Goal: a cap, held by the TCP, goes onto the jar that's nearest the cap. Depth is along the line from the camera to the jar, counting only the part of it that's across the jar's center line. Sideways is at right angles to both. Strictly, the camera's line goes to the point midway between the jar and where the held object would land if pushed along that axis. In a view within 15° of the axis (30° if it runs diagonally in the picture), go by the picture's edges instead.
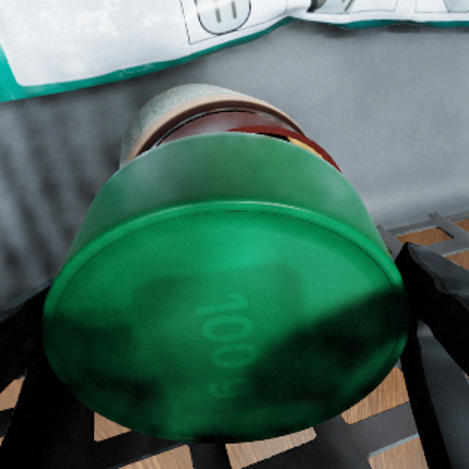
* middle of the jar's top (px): [253, 238]
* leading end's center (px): [231, 268]
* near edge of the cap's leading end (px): [149, 149]
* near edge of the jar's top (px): [197, 141]
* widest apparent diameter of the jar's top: 225 px
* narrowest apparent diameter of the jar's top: 192 px
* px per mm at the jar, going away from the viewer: 3.2
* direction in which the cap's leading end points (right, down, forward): [-0.08, -0.57, 0.82]
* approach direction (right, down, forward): [-0.32, -0.40, 0.86]
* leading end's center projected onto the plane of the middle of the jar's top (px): [219, 245]
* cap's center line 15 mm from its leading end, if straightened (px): [250, 305]

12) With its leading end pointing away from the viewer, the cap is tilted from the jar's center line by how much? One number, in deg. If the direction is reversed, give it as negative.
-3

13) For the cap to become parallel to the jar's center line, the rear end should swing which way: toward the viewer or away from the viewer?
toward

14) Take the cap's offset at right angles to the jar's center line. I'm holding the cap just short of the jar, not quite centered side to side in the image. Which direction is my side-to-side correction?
Rightward.

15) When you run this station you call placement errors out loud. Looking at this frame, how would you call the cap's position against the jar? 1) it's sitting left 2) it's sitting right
1
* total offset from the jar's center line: 9.2 mm
